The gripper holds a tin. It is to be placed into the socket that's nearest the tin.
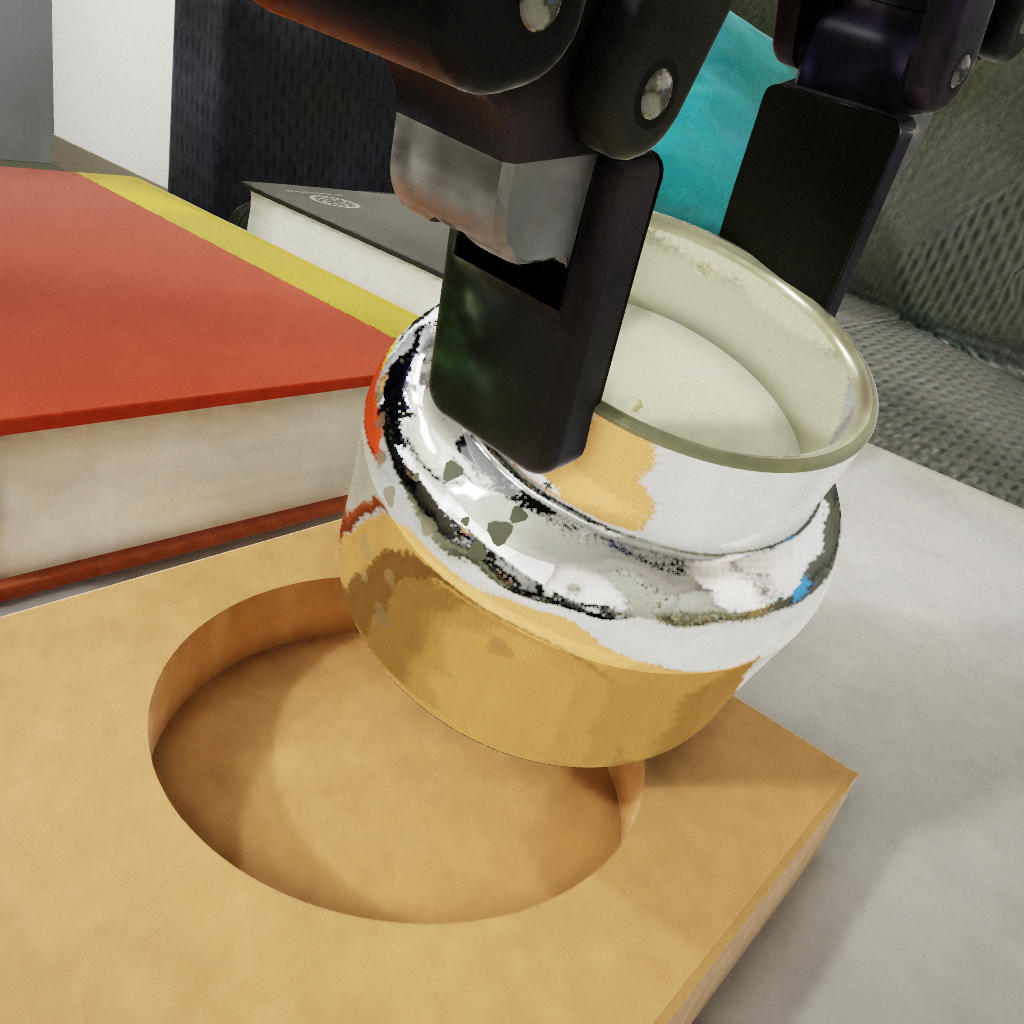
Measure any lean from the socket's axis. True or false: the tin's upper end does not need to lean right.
true
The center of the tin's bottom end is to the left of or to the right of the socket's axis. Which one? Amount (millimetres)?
18 mm right
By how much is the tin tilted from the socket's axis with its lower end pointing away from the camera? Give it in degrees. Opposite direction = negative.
18
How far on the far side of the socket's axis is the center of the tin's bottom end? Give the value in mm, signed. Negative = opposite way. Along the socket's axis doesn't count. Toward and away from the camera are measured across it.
24
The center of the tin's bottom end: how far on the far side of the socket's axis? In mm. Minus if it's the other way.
24
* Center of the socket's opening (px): [409, 709]
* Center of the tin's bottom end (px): [541, 583]
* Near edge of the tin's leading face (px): [499, 756]
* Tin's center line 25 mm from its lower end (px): [588, 494]
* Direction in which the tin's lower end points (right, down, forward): [-0.30, 0.66, 0.69]
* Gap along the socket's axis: 17 mm
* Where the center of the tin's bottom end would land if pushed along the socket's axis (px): [522, 654]
